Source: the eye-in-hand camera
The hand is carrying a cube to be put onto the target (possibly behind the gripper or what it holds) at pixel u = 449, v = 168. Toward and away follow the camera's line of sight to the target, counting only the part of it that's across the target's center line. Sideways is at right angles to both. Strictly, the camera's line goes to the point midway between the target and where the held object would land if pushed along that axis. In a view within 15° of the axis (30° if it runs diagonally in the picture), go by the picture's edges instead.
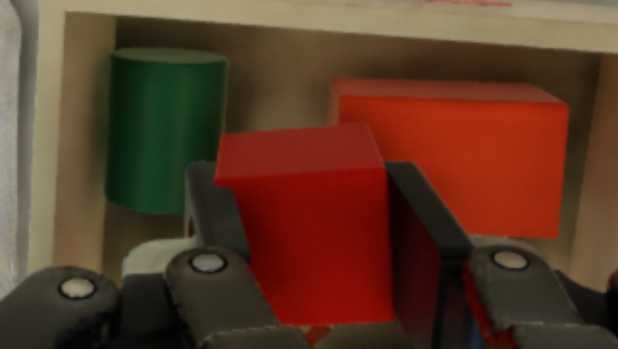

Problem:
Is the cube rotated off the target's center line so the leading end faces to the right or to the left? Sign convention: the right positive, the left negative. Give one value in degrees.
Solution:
2
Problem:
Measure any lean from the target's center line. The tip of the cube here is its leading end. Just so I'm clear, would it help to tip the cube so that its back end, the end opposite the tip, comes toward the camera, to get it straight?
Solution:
Yes
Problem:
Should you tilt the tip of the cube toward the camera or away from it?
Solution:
away
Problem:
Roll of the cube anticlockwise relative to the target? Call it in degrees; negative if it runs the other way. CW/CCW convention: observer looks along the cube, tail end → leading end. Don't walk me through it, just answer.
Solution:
7
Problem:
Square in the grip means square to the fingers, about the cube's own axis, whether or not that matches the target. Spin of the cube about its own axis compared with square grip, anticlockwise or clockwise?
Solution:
anticlockwise
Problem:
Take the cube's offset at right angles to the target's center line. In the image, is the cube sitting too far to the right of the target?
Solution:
No
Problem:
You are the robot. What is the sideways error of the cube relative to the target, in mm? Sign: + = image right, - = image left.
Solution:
-30.4 mm
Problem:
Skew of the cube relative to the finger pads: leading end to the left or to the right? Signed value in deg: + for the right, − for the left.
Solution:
8
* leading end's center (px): (298, 194)
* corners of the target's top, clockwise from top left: (339, 97), (571, 105), (559, 240), (333, 229)
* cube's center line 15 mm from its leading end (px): (301, 222)
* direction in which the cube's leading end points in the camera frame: [0.11, -0.24, 0.97]
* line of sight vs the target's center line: 18 degrees
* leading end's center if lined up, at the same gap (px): (459, 180)
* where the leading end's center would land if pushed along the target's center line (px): (296, 182)
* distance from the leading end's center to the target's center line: 32.3 mm
